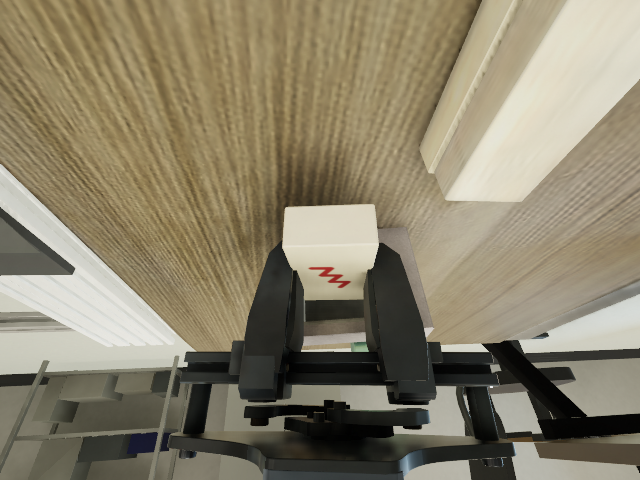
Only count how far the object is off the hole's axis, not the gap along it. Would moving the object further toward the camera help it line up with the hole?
Yes
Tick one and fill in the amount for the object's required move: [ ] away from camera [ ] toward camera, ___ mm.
Toward camera, 7.7 mm
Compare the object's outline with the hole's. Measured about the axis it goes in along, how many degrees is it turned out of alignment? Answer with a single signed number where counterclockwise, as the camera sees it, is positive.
-3 degrees
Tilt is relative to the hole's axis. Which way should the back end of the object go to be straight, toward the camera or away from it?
Away from the camera, by 7°.
